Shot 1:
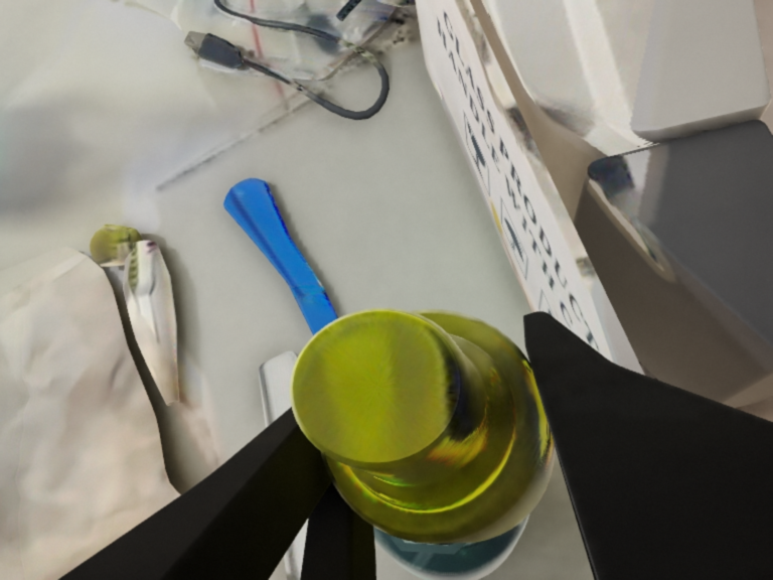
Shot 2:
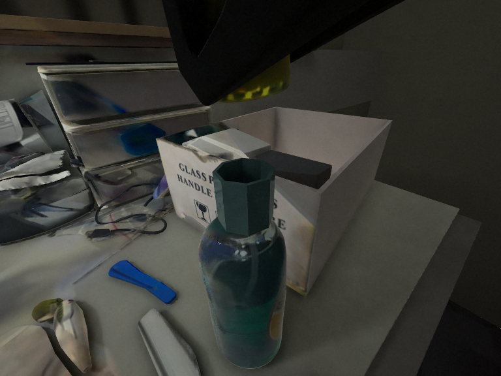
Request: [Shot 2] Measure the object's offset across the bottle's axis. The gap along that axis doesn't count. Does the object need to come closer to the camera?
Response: Yes.

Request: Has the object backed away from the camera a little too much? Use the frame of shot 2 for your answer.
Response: Yes

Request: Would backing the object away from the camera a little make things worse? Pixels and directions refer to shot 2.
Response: Yes

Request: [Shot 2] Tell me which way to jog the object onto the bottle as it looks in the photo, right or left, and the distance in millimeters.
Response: Left, 2.0 millimeters

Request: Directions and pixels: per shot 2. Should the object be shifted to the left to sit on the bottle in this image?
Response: Yes

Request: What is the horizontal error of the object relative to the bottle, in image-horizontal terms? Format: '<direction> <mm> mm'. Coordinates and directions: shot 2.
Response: right 2.0 mm

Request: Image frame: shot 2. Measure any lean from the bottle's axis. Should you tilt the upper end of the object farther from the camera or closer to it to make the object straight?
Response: farther

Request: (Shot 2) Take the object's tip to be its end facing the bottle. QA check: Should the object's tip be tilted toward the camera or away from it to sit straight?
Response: The tip should be tilted 5° toward the camera.

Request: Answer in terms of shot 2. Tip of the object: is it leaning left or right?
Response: Right.
